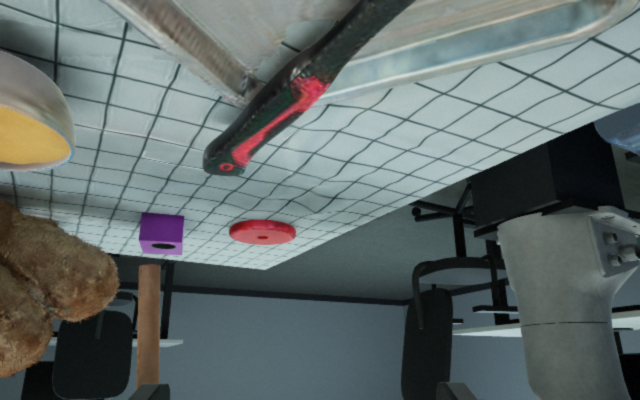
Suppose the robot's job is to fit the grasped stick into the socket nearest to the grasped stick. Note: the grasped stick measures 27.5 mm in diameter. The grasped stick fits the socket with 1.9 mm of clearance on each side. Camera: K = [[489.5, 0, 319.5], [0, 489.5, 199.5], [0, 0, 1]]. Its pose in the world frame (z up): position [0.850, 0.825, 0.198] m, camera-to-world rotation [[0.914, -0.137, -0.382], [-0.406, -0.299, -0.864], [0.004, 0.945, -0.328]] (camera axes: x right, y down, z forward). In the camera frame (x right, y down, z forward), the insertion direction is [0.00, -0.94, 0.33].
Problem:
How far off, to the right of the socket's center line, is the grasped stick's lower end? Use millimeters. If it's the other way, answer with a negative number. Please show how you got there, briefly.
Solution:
Leading end at (149, 265), socket at (163, 246)
Gap along the axis ≈ 25.3 mm
Pushed straight in, it lands at (151, 247)
Its miss has a component of 11.7 px to the left
Scale that way ≈ 0.77 px/mm
Offset = 11.7 / 0.77 = 15.2 mm
So: -15.2
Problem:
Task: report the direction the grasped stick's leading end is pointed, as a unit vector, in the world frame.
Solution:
[-0.03, 0.10, -0.99]
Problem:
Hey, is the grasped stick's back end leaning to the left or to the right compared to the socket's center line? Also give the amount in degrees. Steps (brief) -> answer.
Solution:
Leading end at (149, 265)
50 mm back along its center line: (149, 303)
If it were straight, that would be at (145, 302)
The difference has a component of 3.5 px to the right
At about 0.79 px/mm, that's 3.5 / 0.79 = 4.4 mm
Its back end leans asin(4.4 / 50) = 5° that way, so its leading end points to the left
So: right, 5°
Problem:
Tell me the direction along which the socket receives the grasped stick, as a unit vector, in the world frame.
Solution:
[0.00, 0.00, -1.00]
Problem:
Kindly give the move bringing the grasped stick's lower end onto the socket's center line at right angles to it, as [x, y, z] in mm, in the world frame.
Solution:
[19.4, -1.4, 0.0]
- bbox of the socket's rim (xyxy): [151, 243, 175, 248]
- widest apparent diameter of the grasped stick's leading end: 21 px
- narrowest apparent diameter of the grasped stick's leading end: 3 px
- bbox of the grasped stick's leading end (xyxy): [139, 264, 160, 266]
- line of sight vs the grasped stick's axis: 82°
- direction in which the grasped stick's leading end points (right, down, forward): [-0.07, -0.97, 0.25]
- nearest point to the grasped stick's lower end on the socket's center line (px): (161, 264)
